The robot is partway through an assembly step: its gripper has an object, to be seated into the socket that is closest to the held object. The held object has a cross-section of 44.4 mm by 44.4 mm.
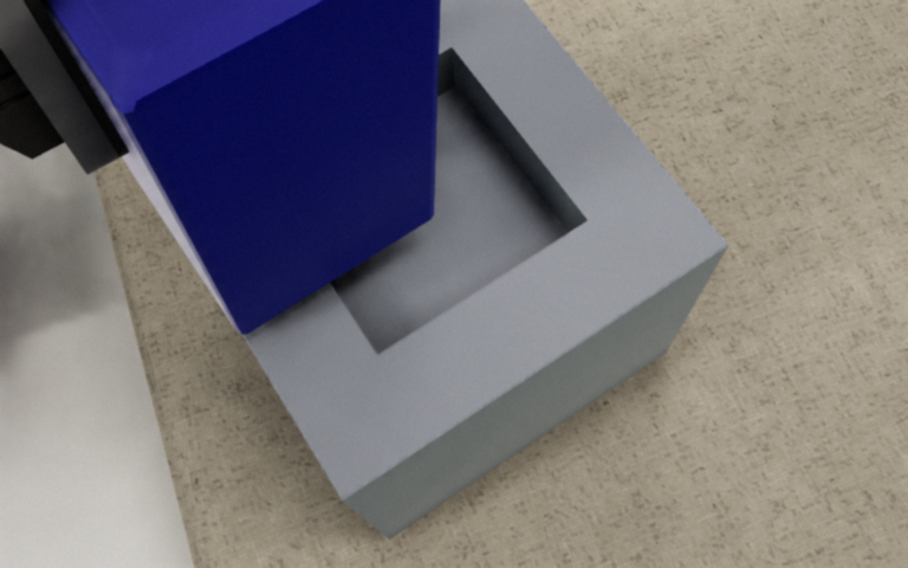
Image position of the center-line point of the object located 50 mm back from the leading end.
(236, 36)
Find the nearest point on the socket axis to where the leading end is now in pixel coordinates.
(415, 183)
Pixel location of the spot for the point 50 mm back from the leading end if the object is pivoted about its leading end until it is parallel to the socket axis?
(208, 45)
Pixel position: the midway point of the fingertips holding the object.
(228, 23)
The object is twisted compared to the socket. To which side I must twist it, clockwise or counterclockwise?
Clockwise
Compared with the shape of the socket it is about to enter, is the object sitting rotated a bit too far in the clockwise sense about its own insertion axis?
No
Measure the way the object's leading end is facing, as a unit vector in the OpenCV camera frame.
[-0.03, 0.37, 0.93]
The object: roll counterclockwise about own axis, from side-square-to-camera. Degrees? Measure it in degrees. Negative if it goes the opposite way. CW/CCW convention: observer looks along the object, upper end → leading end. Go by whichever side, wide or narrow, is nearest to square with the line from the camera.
17
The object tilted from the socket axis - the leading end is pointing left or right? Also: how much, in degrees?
Left, 5 degrees
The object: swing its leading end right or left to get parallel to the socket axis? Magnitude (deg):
Right, 5 degrees
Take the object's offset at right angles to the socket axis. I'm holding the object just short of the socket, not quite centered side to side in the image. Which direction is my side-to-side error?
Leftward.
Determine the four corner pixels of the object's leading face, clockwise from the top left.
(127, 166), (316, 61), (437, 217), (241, 339)
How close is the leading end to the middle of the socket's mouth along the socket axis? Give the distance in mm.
3.9 mm
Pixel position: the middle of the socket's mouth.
(416, 191)
